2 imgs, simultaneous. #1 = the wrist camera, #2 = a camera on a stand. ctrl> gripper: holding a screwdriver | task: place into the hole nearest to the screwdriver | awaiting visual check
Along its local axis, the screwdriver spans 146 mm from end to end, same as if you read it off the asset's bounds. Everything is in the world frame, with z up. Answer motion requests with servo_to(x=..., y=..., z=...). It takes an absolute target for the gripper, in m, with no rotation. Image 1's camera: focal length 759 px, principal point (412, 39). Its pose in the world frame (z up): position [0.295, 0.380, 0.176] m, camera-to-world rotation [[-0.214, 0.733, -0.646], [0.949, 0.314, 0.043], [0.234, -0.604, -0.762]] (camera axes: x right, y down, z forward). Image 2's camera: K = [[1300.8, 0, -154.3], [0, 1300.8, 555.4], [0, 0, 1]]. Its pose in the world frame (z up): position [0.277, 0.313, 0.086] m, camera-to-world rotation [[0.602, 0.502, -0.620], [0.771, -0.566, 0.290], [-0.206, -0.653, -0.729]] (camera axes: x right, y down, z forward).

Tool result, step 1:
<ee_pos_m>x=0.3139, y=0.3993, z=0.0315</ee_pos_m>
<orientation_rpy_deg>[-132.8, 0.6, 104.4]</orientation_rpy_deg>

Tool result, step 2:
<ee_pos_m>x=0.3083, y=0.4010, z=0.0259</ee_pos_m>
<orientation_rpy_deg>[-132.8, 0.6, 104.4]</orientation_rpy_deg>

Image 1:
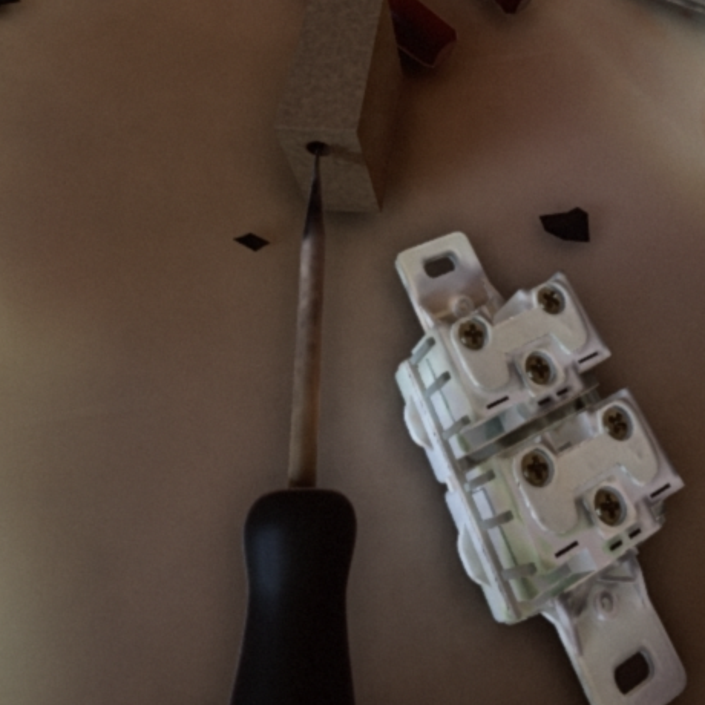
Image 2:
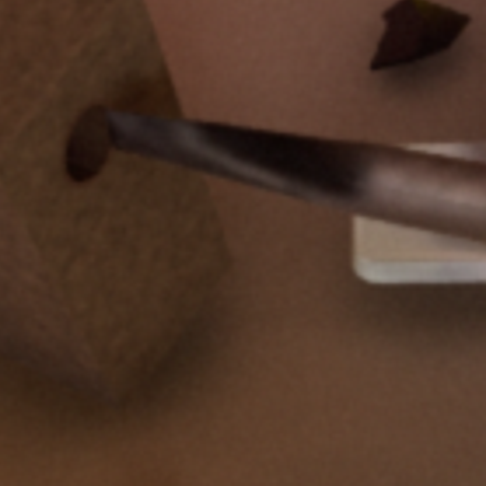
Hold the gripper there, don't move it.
servo_to(x=0.3083, y=0.4010, z=0.0259)

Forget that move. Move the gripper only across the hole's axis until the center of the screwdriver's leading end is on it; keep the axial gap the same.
servo_to(x=0.3083, y=0.4012, z=0.0239)

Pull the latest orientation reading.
[-132.8, 0.6, 104.4]

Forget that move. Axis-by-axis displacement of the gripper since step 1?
x=-0.0056, y=0.0017, z=-0.0056
